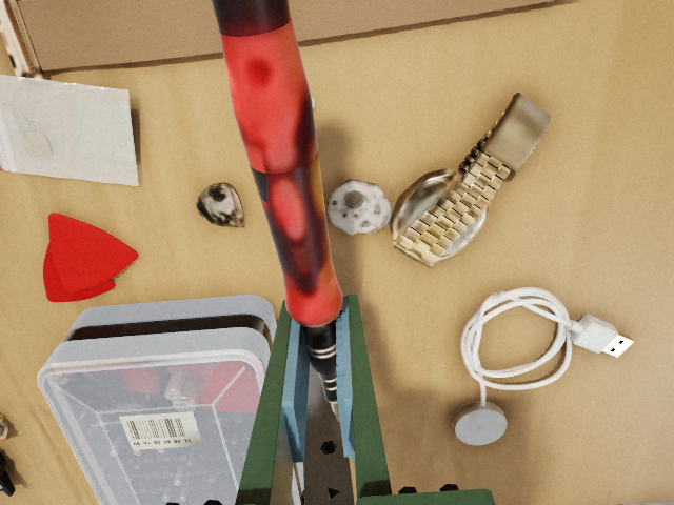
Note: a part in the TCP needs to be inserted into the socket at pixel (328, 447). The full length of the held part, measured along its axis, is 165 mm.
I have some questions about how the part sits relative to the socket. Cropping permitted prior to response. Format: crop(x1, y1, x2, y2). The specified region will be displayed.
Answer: crop(280, 350, 400, 470)
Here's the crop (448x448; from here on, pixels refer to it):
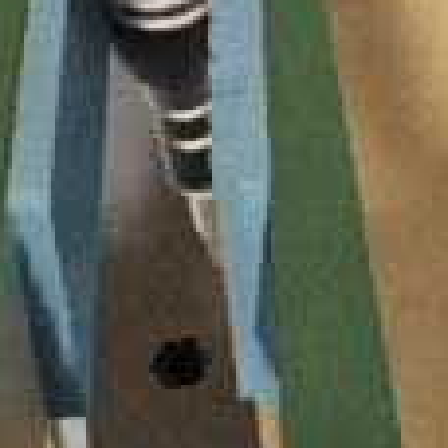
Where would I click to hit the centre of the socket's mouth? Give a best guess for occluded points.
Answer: (180, 362)
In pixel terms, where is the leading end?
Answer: (225, 269)
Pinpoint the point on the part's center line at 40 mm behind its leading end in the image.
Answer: (175, 35)
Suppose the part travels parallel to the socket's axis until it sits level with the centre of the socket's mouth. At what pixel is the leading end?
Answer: (236, 324)
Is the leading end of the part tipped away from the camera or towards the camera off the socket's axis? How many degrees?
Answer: Away, 11°
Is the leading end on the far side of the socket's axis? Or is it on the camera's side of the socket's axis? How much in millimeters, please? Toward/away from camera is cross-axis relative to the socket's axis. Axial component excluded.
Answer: Far side, 3.1 mm
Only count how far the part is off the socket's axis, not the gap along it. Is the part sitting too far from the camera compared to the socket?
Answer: Yes
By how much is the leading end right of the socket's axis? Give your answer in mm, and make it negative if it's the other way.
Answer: 6.6
